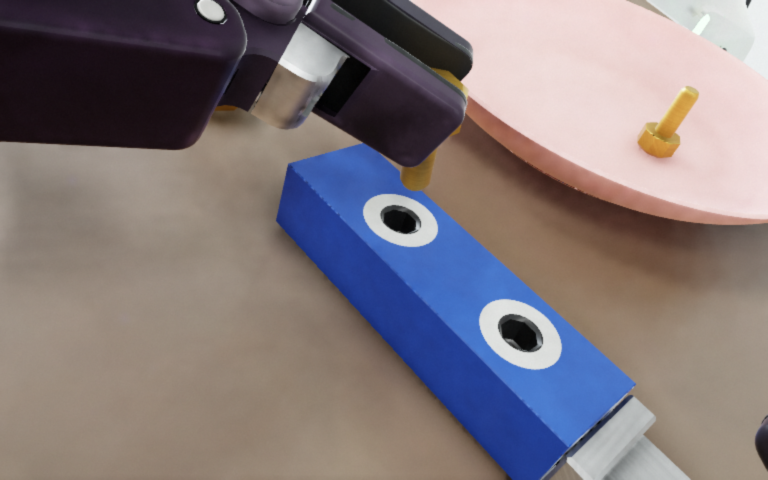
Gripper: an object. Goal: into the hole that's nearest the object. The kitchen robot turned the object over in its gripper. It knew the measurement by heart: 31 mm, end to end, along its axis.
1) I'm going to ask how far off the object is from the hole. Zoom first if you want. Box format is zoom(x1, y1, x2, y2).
zoom(340, 140, 460, 260)
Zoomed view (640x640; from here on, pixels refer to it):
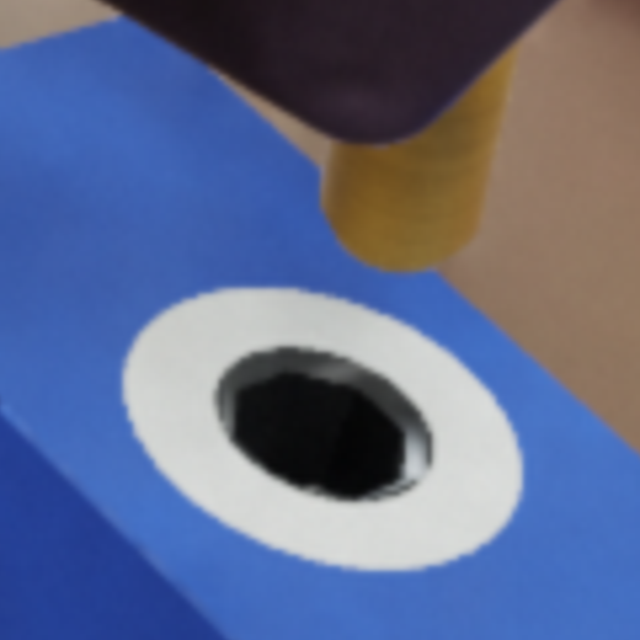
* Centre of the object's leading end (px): [396, 229]
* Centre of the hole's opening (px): [325, 423]
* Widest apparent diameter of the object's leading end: 155 px
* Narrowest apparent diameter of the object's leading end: 109 px
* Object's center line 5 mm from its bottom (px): [410, 156]
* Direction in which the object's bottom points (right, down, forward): [-0.10, 0.63, 0.77]
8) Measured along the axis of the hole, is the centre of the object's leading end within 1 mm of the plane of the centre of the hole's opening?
No
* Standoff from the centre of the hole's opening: 12.4 mm
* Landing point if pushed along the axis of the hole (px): [324, 418]
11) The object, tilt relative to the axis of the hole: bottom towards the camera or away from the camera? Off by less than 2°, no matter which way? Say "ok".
Away
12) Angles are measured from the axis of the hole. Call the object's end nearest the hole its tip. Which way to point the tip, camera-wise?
Toward the camera.
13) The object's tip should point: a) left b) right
a
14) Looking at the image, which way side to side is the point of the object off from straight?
Right
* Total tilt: 13°
